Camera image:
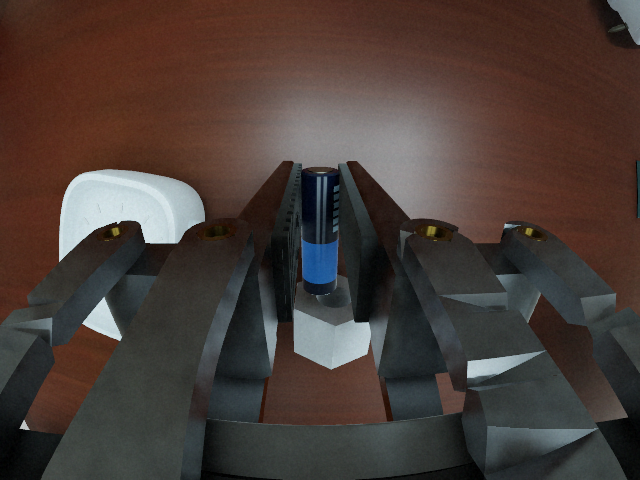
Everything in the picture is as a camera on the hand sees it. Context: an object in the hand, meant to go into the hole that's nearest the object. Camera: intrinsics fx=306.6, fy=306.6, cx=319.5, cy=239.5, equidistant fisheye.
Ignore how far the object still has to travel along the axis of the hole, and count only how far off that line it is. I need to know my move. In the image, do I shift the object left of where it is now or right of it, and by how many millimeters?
Right of it, 6.4 mm
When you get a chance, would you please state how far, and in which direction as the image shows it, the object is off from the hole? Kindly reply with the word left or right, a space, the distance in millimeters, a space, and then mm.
left 6.4 mm
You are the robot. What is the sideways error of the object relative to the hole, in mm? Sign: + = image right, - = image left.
-6.4 mm
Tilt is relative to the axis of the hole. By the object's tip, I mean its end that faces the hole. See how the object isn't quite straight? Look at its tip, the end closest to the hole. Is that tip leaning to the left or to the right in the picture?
Right
